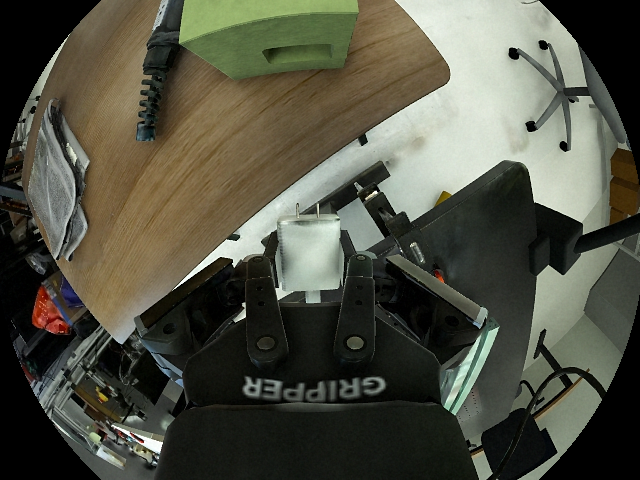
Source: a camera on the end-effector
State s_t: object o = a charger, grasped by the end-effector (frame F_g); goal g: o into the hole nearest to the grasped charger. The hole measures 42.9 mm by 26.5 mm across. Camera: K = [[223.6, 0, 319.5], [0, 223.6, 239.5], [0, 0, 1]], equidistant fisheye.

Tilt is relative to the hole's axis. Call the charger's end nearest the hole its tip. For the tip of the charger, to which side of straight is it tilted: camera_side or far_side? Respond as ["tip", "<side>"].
["tip", "far_side"]

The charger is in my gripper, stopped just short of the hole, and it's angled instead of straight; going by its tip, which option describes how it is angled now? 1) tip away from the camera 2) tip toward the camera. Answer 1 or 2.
1

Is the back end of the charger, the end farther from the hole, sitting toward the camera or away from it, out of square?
Toward the camera

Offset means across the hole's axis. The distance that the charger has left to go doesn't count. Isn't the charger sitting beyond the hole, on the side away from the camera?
No

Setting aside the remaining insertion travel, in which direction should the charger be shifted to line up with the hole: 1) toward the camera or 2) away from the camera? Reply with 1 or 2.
2

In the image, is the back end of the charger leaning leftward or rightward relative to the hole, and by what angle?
Leftward, 2°

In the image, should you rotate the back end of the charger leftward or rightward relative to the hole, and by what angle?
Rightward, 2°
